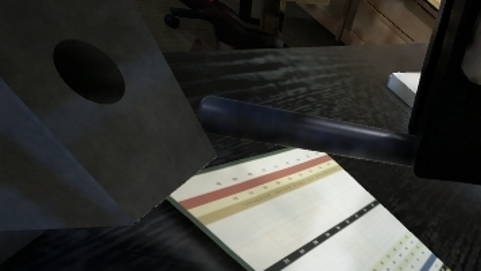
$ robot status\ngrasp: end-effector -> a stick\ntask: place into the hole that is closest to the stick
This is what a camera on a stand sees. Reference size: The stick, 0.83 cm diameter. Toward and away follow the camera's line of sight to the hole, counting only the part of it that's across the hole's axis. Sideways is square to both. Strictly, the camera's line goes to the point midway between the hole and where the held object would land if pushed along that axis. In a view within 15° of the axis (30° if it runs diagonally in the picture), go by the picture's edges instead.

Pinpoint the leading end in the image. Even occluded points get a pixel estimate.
(208, 114)
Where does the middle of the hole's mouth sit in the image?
(93, 73)
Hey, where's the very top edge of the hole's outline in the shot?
(76, 39)
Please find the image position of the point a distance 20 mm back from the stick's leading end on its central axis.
(306, 132)
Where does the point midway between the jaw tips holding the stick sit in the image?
(446, 157)
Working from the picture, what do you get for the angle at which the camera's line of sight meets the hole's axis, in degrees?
45
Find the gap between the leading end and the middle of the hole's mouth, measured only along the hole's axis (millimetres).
15.8
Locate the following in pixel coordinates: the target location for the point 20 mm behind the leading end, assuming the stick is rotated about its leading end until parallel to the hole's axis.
(301, 112)
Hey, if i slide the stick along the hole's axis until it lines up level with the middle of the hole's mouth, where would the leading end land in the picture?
(131, 115)
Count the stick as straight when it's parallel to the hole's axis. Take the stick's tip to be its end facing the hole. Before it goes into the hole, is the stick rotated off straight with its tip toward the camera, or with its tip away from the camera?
It's rotated with its tip toward the camera.
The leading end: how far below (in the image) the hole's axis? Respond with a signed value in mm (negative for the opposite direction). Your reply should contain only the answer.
7.9
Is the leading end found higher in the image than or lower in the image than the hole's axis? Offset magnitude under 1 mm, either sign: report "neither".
Lower
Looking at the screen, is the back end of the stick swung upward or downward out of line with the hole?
downward
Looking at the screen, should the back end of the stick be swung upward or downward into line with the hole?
upward
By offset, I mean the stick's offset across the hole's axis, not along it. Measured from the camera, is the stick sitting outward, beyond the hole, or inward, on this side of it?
Outward
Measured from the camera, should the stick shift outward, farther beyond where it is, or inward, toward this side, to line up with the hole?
Inward
